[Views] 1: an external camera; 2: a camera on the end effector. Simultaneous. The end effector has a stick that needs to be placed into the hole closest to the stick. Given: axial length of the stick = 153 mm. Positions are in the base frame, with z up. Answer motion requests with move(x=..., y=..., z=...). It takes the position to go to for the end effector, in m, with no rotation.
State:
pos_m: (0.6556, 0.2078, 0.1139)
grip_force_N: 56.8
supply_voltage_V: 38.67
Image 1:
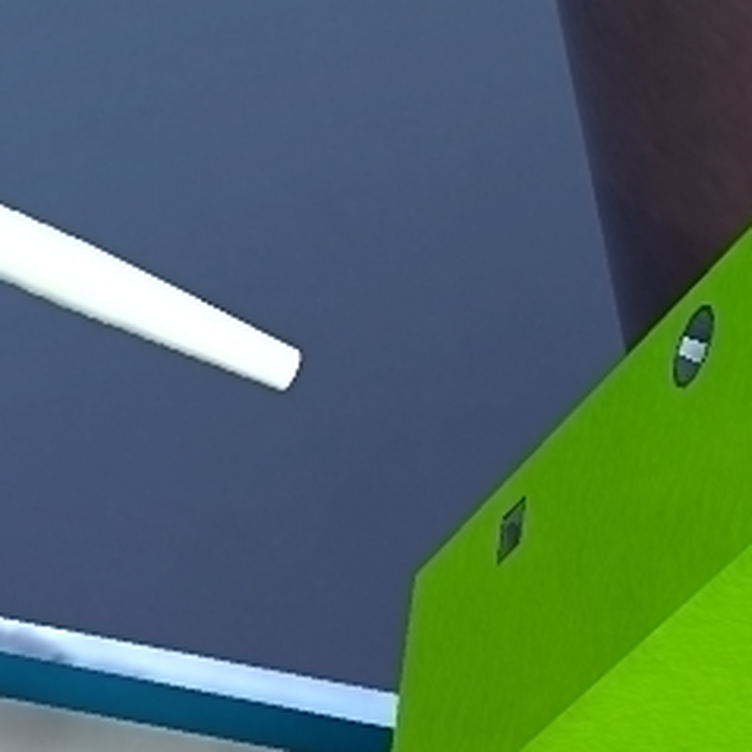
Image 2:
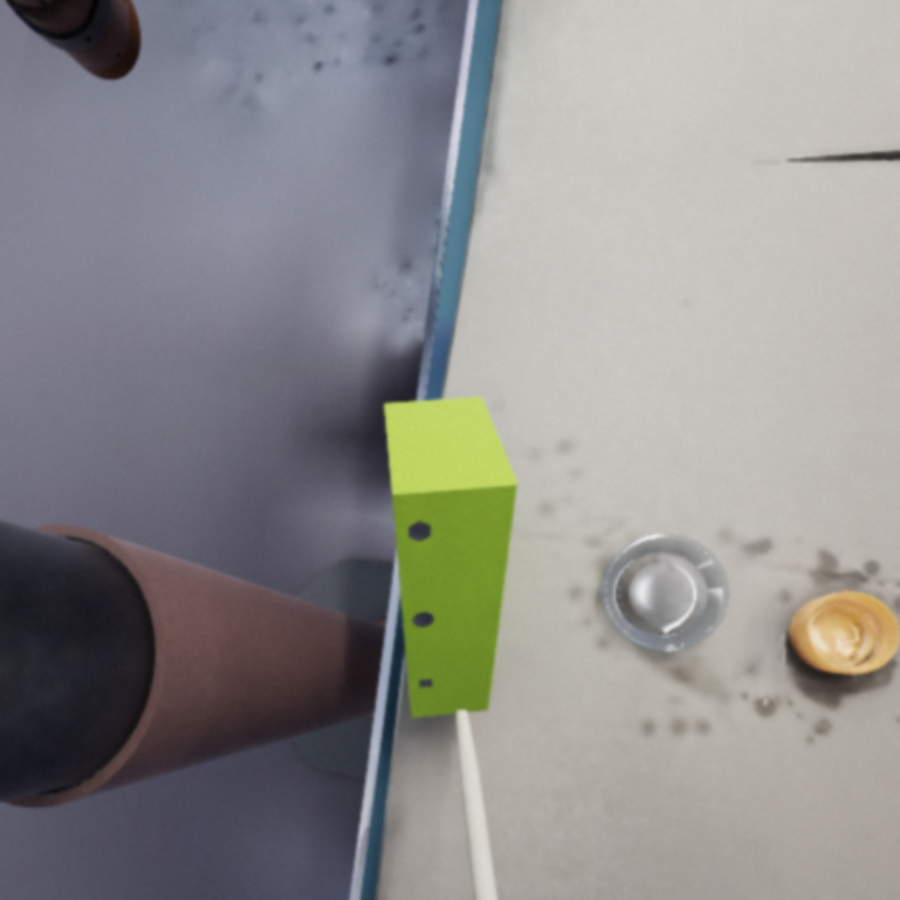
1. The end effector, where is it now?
(0.6556, 0.2078, 0.1139)
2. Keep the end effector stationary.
move(x=0.6556, y=0.2078, z=0.1139)
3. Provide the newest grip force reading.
56.8 N
